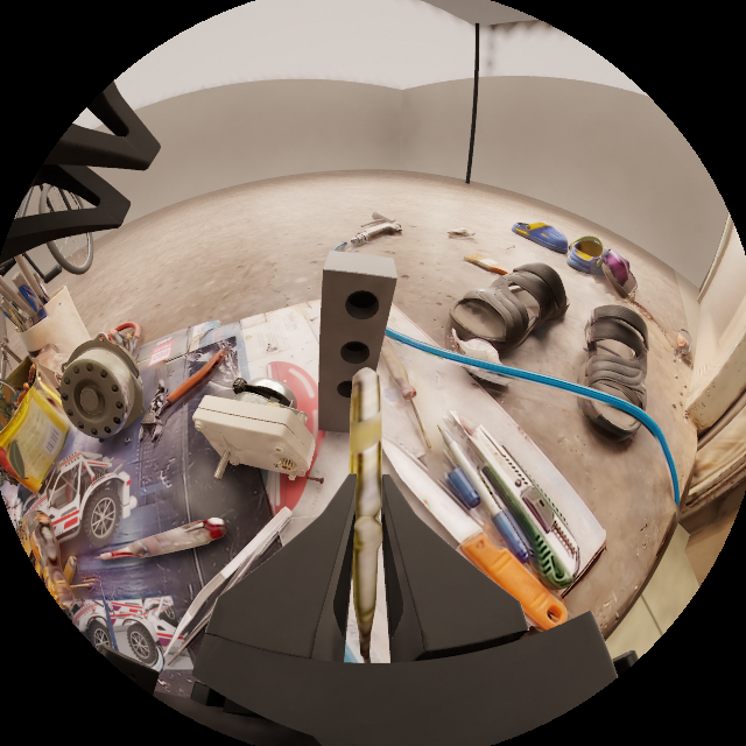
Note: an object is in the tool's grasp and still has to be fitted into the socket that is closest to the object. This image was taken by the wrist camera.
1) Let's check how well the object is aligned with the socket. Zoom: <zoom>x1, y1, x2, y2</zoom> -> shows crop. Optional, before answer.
<zoom>280, 310, 430, 460</zoom>
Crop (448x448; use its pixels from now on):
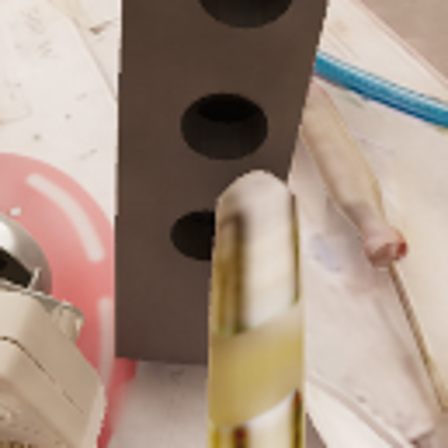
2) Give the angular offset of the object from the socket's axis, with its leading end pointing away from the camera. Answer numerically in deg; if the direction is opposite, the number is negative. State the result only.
-10
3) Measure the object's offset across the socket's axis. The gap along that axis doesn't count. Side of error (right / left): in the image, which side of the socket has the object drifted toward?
Right
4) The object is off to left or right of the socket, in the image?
Right
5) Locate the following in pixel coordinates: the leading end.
(258, 181)
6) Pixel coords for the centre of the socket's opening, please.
(224, 128)
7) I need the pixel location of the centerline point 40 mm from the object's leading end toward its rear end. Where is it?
(256, 405)
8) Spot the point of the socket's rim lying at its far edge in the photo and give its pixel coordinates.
(224, 160)
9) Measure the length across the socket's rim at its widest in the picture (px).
89 px
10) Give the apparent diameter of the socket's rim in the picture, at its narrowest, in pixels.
67 px
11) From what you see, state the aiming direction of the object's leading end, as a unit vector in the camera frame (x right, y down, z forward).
[0.00, -0.81, 0.58]
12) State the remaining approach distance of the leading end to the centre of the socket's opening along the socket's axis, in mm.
14.1 mm
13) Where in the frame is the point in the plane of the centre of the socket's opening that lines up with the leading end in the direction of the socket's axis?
(258, 127)
